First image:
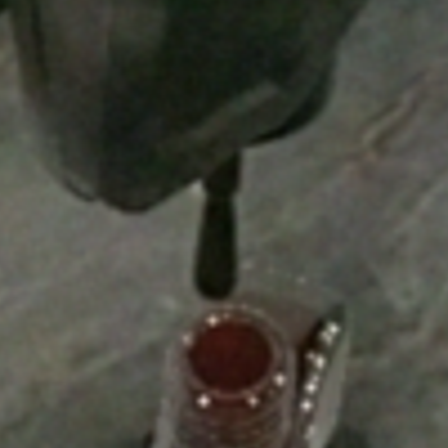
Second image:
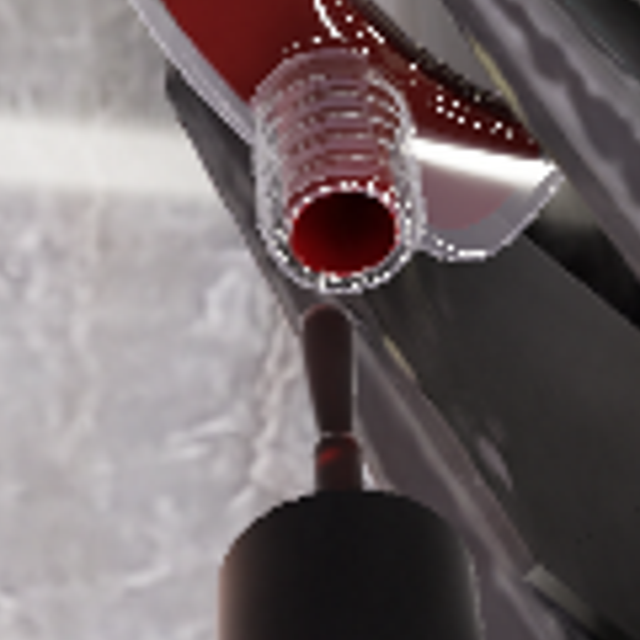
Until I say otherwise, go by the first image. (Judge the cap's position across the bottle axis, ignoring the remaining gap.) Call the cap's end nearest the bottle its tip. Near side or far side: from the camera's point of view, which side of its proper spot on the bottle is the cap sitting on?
Far side

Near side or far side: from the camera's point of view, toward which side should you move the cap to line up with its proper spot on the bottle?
Near side

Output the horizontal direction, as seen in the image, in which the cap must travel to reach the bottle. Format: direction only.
right

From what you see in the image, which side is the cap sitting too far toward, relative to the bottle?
The left

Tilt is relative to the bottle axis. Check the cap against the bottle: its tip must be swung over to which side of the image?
Right

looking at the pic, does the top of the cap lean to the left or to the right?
right

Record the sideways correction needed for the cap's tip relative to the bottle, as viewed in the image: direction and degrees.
Right, 4°

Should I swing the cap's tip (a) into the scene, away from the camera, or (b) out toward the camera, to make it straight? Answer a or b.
a

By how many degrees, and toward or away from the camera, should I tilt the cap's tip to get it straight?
3 degrees, away from the camera.

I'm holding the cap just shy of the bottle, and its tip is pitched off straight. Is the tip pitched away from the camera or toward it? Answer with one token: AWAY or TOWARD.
TOWARD
